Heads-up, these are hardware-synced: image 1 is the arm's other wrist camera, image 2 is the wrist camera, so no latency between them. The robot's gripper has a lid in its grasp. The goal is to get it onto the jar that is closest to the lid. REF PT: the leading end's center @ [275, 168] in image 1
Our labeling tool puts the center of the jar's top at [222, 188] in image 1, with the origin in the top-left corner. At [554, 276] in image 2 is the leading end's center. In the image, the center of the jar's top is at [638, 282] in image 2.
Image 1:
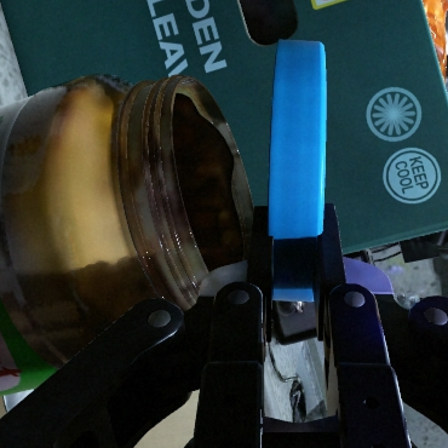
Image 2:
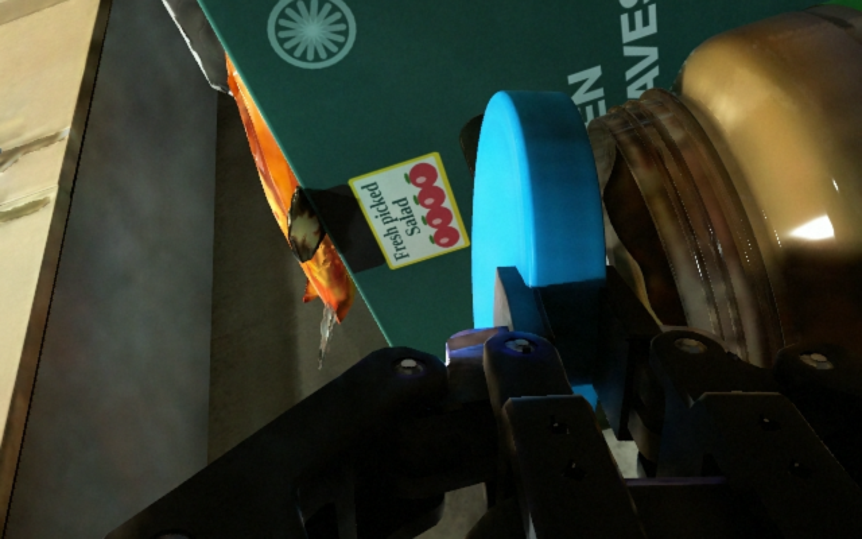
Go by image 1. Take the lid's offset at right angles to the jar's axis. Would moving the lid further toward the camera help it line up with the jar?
Yes
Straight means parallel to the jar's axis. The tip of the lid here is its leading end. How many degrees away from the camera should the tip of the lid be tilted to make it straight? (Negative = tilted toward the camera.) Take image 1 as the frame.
7°
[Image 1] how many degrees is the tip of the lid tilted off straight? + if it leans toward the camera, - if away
+7°
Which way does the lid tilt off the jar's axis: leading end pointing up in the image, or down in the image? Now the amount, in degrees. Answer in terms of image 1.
17° up
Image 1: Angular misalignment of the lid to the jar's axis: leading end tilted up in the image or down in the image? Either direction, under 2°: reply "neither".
up
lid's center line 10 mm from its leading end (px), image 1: [302, 169]
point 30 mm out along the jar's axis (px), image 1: [302, 166]
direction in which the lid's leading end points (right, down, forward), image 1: [-1.00, -0.03, 0.03]
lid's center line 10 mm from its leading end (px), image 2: [516, 276]
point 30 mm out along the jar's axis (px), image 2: [521, 317]
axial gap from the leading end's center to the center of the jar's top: 18.9 mm
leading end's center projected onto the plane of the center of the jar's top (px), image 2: [624, 254]
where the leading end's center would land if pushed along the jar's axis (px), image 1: [228, 181]
